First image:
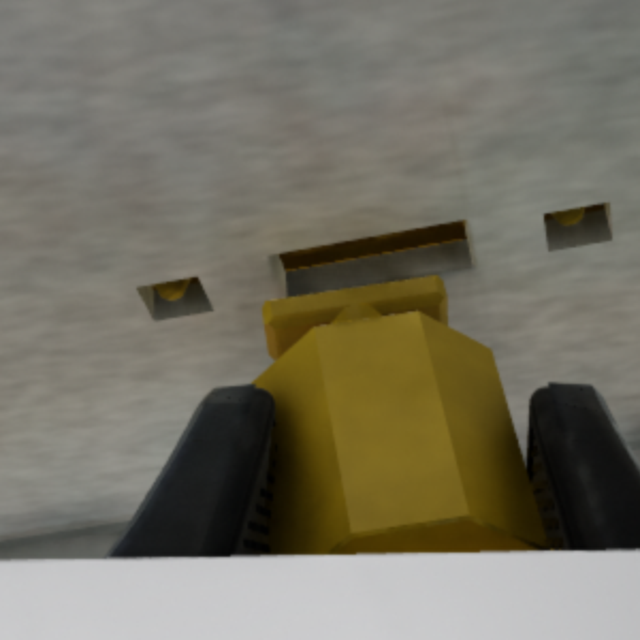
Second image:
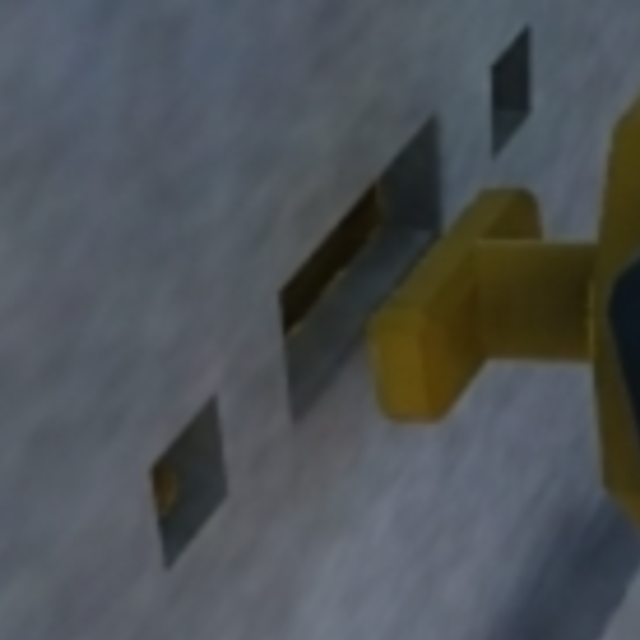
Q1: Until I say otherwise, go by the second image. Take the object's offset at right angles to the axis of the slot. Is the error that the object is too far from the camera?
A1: No

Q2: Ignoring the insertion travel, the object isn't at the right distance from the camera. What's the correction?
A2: Move it farther from the camera.

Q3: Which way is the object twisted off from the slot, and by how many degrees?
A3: Clockwise, 8°

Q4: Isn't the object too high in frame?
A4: No

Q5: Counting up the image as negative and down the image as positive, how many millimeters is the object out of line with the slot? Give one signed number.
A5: +1 mm

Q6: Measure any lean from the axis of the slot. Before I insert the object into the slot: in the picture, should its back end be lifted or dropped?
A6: Dropped

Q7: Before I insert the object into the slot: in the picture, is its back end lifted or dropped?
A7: Lifted
